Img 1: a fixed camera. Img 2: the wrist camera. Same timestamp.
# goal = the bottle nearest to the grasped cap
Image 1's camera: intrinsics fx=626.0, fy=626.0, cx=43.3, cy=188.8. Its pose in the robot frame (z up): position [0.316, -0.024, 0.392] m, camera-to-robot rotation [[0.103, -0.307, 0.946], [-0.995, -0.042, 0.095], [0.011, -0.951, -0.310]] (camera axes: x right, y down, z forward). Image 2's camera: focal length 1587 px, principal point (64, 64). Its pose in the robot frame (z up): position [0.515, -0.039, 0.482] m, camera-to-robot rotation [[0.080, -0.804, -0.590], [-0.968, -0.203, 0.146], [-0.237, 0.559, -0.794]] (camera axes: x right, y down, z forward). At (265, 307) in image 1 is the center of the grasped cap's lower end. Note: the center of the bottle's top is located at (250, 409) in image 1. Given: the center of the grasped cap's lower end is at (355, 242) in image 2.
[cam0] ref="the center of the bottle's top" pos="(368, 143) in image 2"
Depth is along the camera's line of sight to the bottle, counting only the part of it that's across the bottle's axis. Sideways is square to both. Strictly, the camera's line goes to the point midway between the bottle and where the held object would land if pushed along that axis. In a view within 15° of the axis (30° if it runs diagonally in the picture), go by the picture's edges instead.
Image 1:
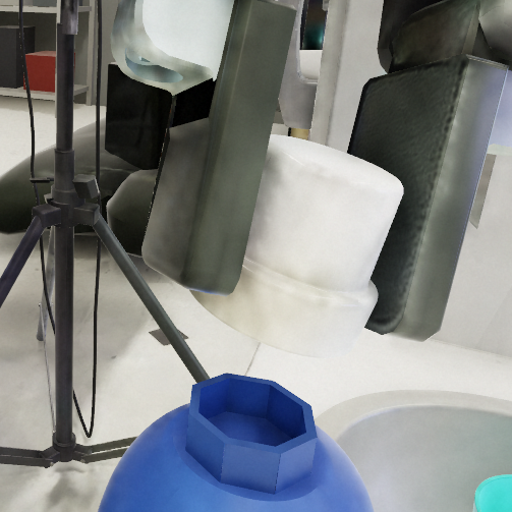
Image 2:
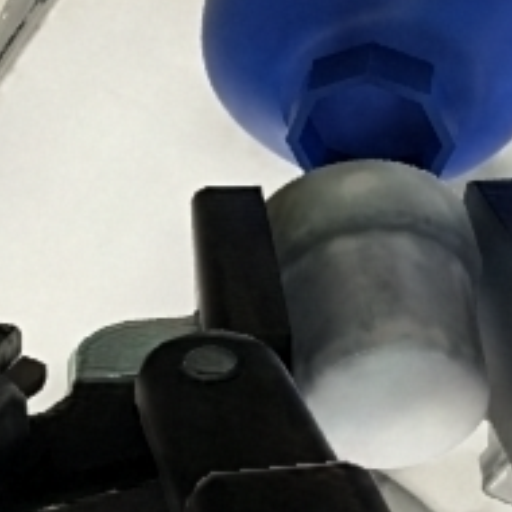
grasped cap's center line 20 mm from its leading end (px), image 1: (320, 181)
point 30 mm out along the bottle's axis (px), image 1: (275, 228)
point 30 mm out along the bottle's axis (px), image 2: (344, 319)
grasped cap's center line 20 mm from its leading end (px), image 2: (387, 381)
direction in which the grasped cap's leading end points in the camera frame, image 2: [-0.01, -0.59, 0.81]
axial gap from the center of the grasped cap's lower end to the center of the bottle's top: 18 mm
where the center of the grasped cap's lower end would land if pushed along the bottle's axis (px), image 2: (369, 144)
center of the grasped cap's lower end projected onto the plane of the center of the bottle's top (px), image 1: (251, 409)
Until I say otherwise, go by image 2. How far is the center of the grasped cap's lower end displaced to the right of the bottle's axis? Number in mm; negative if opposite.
0
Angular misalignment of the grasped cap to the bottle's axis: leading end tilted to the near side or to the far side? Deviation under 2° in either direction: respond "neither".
neither
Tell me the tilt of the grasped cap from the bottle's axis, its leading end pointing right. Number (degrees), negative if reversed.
-14.2
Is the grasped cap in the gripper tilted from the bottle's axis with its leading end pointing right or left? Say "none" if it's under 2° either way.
left
